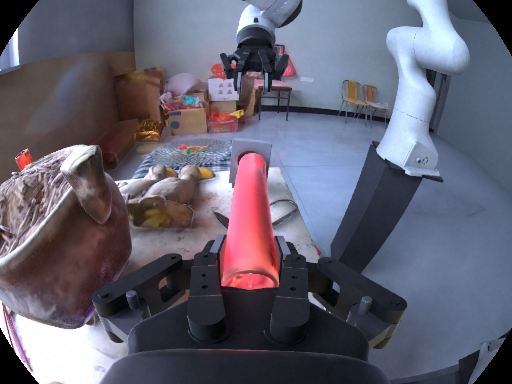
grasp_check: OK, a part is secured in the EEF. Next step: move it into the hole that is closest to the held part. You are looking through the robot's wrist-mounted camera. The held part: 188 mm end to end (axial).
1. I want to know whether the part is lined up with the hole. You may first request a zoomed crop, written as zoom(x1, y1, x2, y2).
zoom(190, 120, 290, 220)
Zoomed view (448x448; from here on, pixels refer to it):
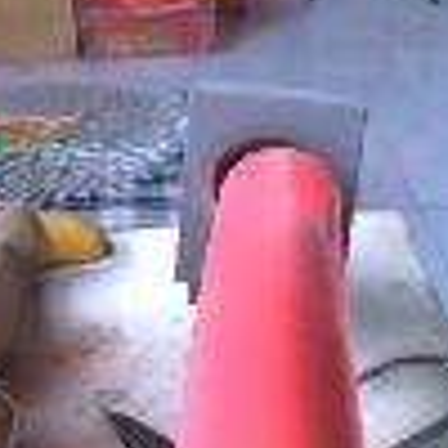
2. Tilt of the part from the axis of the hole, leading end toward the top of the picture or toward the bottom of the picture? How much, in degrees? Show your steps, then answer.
Leading end at [279, 201]
50 mm back along its center line: [279, 277]
If it were straight, that would be at [278, 243]
The difference has a component of 35.1 px toward the bottom of the picture
At about 3.7 px/mm, that's 35.1 / 3.7 = 9.5 mm
Its rear end leans asin(9.5 / 50) = 11° that way, so its leading end points toward the top of the picture
Answer: Up, 11 degrees
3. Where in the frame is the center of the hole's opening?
[268, 196]
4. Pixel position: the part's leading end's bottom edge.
[280, 255]
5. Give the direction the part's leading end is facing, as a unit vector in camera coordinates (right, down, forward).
[-0.01, -0.51, 0.86]
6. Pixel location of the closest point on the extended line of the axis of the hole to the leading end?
[267, 202]
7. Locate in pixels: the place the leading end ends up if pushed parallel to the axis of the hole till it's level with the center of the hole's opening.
[280, 196]
